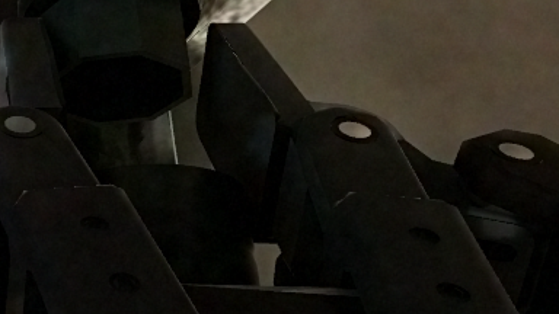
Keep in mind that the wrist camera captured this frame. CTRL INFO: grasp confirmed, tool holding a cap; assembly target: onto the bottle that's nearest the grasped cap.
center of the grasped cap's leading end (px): (142, 199)
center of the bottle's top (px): (118, 90)
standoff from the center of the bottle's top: 0.020 m
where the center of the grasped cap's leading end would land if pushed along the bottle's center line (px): (129, 90)
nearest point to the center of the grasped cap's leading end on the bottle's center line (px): (130, 200)

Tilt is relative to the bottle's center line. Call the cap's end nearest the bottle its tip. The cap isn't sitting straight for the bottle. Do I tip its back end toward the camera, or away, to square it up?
Toward

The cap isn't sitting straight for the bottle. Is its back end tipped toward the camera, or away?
Away
